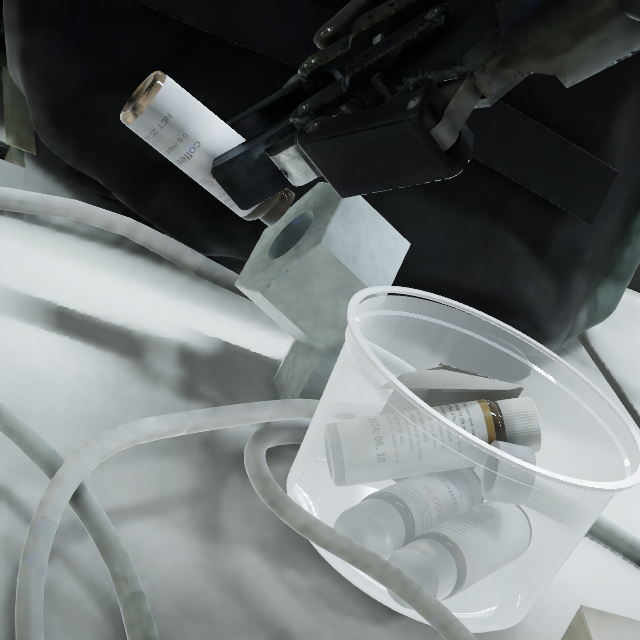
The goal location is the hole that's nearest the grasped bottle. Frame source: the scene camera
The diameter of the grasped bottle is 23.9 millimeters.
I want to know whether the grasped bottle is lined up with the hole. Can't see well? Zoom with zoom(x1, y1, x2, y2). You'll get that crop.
zoom(40, 30, 360, 350)
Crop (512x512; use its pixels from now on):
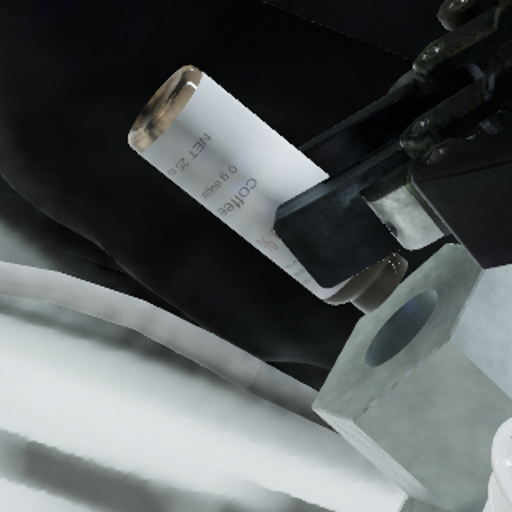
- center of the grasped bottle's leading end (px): (385, 287)
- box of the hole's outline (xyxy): [364, 290, 437, 367]
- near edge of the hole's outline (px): (412, 339)
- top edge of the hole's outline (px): (435, 291)
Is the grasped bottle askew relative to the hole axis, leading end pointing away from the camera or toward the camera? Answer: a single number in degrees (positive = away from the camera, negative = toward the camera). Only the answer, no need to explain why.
-1.8
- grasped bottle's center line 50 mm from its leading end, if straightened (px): (234, 145)
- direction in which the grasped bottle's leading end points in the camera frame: [0.74, 0.59, 0.33]
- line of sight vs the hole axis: 72.0°
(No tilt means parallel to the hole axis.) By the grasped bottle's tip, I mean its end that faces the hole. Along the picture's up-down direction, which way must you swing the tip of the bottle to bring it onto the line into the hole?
Downward
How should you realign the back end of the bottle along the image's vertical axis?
Tilt it up
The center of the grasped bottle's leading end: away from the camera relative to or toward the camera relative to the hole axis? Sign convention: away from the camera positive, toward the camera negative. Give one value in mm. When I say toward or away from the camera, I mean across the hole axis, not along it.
-6
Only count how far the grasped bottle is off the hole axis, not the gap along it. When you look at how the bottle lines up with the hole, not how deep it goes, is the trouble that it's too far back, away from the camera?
No
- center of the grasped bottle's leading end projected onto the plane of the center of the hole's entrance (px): (419, 319)
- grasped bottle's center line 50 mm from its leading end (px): (224, 156)
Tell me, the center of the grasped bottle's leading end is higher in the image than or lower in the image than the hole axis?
higher
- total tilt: 4.3°
